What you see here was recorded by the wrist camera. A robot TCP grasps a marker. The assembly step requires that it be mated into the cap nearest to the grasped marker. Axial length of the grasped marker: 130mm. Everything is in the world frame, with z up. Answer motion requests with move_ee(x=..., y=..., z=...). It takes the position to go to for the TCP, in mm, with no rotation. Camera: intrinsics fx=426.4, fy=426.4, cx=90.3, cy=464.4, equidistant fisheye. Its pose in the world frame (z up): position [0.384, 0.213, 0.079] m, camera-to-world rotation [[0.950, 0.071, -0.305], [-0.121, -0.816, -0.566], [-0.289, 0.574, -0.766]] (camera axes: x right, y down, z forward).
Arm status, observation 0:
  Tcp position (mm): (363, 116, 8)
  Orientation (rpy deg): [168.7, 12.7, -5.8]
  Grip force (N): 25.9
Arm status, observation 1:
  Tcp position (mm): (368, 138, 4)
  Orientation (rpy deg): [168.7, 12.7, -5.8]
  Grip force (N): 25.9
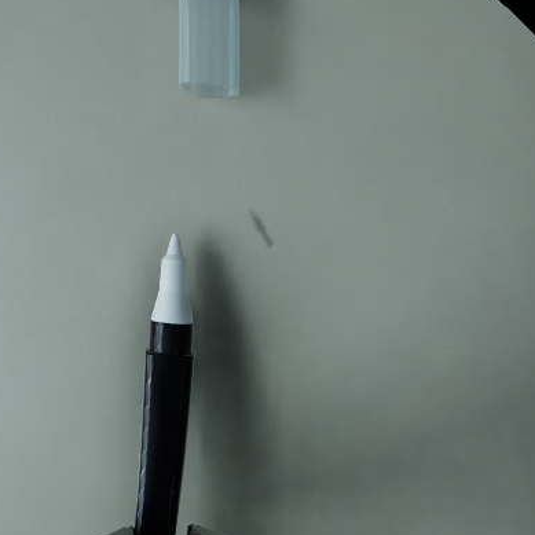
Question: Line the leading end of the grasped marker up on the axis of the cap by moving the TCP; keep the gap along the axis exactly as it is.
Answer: move_ee(x=373, y=137, z=4)
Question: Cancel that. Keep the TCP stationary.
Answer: move_ee(x=368, y=138, z=4)
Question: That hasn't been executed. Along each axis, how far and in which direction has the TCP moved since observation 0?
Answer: (5, 22, -4)
